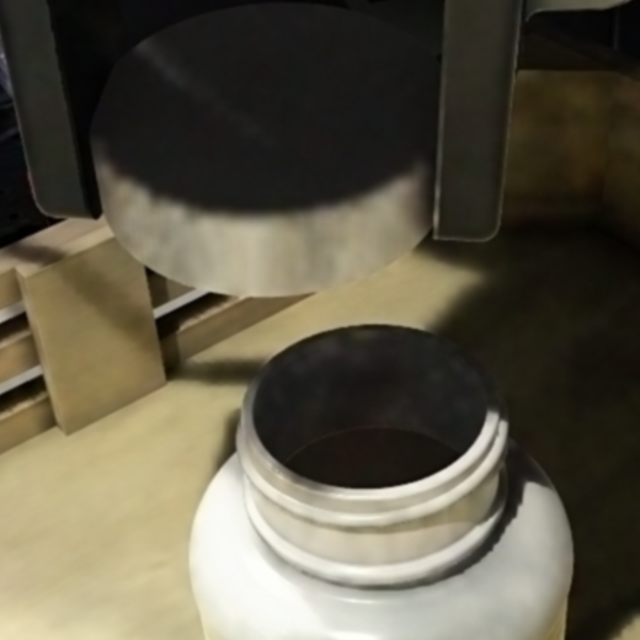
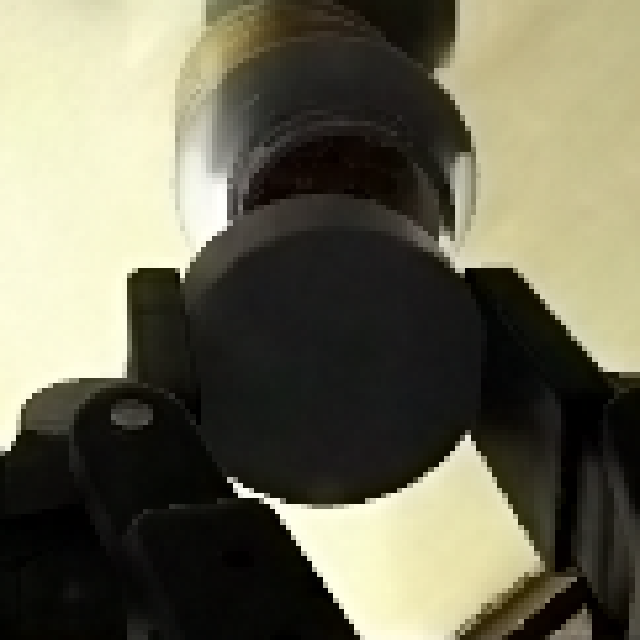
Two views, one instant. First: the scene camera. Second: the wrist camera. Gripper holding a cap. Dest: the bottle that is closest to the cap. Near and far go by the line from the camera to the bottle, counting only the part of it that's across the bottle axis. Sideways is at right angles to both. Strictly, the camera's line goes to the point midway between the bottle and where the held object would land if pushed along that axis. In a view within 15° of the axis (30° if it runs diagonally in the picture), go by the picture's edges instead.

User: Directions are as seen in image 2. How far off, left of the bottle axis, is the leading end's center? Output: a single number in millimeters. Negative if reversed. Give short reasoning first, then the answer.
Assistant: Leading end at x=316, y=332, bottle at x=344, y=227
Gap along the axis ≈ 38.3 mm
Pushed straight on, it lands at x=289, y=244
Its miss has a component of 57.4 px left
Scale that way ≈ 6.04 px/mm
Offset = 57.4 / 6.04 = 9.5 mm
Answer: 9.5
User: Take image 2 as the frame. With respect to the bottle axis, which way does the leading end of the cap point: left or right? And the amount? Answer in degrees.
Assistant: Left, 1°
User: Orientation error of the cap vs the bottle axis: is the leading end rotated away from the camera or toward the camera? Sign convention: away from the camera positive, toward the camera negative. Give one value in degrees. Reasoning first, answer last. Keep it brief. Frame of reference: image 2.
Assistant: If it were straight, the cap would be seen about 23° from end-on
It's seen about 29° from end-on
Its tail end leans 29 - 23 = 6° away from the camera, so its leading end points toward the camera
Answer: -6
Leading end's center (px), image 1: x=273, y=177
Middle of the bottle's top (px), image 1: x=368, y=403
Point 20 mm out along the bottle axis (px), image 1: x=361, y=286
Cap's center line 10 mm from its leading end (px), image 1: x=269, y=106
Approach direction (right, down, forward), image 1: [0.12, 0.76, 0.64]
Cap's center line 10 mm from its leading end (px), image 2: x=330, y=369
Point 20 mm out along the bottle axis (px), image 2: x=363, y=266
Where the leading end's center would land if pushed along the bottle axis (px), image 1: x=300, y=416
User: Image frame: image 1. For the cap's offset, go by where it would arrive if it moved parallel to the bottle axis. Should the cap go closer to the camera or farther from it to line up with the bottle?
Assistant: Farther
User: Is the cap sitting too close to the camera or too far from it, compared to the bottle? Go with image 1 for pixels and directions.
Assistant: Too close
